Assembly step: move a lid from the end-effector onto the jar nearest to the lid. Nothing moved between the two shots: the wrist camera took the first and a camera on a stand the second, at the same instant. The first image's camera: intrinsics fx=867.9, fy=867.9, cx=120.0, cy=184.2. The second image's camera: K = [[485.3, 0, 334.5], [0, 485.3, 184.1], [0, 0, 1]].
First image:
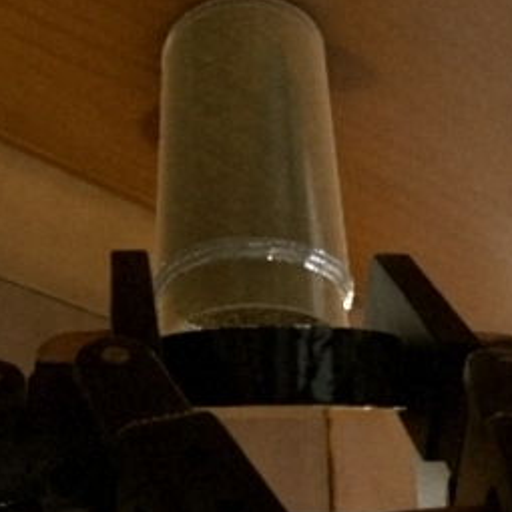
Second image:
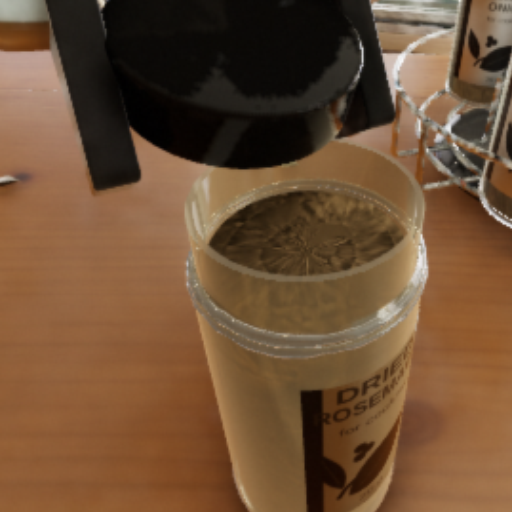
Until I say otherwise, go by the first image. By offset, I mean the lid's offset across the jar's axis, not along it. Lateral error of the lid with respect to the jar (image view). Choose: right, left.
Right

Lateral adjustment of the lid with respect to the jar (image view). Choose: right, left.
Left

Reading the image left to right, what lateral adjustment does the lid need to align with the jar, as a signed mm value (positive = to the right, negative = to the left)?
-3.4 mm

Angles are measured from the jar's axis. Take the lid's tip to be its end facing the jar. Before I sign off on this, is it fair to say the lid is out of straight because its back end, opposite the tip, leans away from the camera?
Yes

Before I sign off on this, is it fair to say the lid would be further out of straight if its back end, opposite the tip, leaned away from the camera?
Yes

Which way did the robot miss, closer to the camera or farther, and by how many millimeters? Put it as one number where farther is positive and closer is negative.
-25.8 mm
